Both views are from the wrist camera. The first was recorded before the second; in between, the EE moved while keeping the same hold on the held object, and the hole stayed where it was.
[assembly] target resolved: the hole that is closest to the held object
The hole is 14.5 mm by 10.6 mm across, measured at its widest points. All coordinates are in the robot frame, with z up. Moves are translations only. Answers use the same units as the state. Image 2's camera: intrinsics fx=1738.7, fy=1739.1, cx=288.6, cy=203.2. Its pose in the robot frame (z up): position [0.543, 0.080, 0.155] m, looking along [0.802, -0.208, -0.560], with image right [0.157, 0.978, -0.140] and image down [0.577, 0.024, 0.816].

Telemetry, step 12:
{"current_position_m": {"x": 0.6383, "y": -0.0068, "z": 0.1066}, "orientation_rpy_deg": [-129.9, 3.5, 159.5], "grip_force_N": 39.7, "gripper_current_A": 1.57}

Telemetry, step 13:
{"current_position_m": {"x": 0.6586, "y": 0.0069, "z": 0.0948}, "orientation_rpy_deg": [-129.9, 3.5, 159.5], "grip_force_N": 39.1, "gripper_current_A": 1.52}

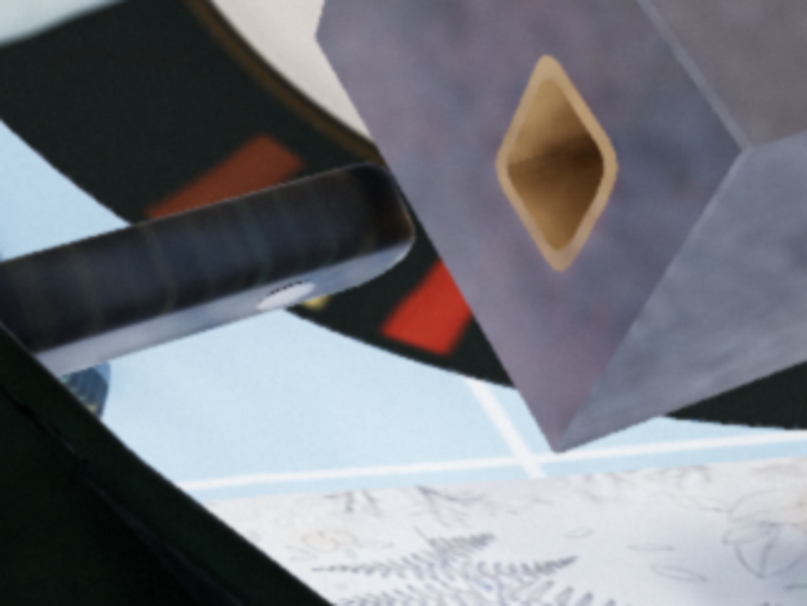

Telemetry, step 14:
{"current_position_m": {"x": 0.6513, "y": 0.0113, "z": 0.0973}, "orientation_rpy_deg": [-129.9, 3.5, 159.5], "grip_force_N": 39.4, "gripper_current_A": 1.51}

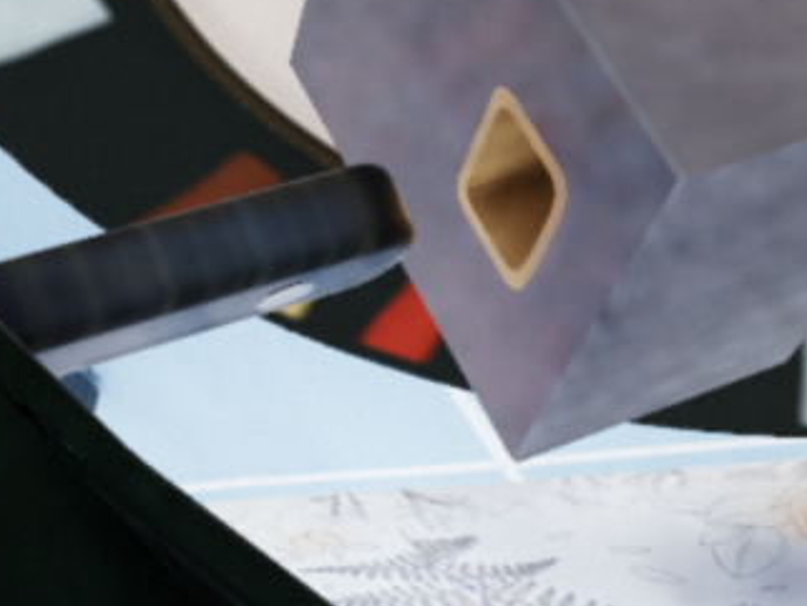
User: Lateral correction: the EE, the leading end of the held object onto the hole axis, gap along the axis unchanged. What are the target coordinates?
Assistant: {"x": 0.6484, "y": 0.0140, "z": 0.0998}

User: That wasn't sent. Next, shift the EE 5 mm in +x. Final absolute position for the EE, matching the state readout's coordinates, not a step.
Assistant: {"x": 0.6563, "y": 0.0113, "z": 0.0973}
